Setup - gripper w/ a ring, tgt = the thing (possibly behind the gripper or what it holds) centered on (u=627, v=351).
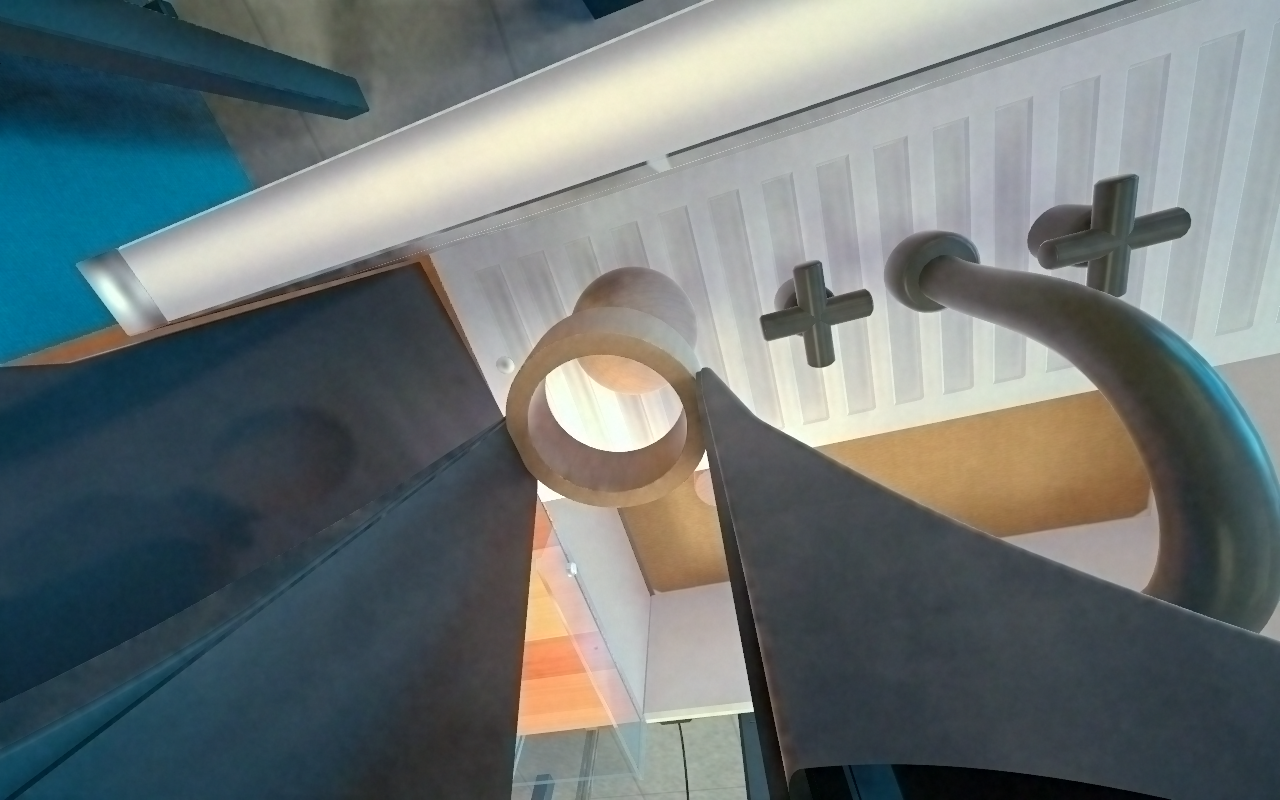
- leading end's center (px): x=614, y=393
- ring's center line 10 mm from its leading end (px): x=609, y=415
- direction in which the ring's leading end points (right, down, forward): [0.05, -0.47, 0.88]
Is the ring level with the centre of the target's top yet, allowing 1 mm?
no
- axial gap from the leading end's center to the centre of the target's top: 28.5 mm
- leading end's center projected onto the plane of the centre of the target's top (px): x=627, y=353
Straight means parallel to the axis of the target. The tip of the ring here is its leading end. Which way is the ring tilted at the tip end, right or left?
Left
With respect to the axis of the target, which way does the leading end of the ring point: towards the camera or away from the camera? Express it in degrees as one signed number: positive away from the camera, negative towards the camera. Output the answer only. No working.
-3
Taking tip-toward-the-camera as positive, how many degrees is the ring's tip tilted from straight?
3 degrees
